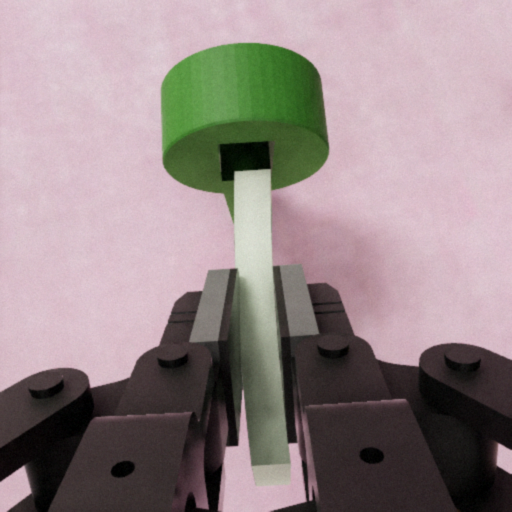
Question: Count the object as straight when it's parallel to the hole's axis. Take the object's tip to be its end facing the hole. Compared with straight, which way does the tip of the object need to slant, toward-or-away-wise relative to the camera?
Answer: Toward the camera
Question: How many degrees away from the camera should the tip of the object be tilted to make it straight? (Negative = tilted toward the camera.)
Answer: -18°
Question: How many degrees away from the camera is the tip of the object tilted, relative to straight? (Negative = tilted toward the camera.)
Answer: 18°
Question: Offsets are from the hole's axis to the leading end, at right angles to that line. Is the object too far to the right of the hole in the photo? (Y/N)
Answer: Y
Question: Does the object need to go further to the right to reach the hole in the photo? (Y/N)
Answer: N
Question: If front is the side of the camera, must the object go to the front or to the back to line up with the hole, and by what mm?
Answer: To the front, 2 mm.
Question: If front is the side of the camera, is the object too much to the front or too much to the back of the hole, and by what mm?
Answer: Too much to the back, 2 mm.
